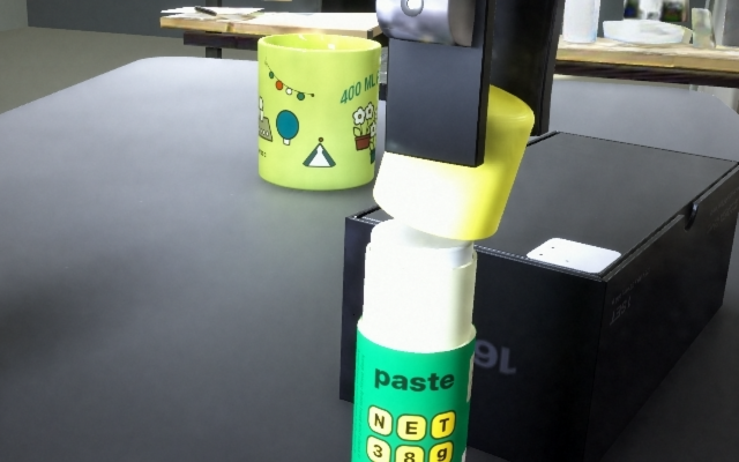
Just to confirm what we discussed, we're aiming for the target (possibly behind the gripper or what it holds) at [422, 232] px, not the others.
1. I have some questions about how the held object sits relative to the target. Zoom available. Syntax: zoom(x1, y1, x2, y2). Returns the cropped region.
zoom(360, 90, 580, 310)
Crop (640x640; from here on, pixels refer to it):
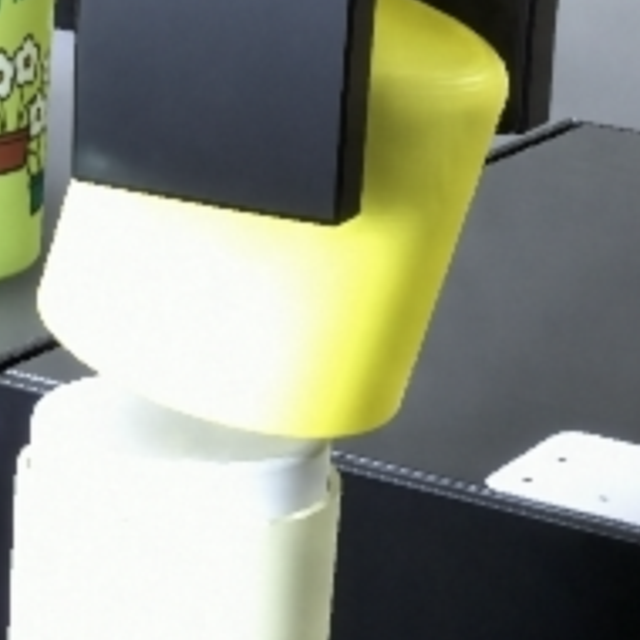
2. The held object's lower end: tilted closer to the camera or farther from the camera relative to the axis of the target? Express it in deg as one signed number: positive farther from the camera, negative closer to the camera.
+5
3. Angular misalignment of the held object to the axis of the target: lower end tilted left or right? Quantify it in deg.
13 degrees left
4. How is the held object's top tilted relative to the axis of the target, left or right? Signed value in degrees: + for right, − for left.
+13
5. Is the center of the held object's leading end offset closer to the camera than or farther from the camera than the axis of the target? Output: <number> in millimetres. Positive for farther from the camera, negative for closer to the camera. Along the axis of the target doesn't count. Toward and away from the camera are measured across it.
-0.8
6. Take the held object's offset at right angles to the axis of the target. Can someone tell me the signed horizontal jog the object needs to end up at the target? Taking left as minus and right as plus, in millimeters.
-2.6 mm
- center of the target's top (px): (182, 414)
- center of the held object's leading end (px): (219, 346)
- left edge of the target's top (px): (31, 404)
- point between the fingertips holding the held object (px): (312, 161)
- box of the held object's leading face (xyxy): [37, 262, 400, 438]
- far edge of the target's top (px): (186, 368)
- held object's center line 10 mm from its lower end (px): (254, 235)
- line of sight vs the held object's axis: 68 degrees
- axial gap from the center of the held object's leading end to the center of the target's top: 6.3 mm
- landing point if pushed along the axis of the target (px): (214, 419)
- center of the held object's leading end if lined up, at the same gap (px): (187, 341)
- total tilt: 14 degrees
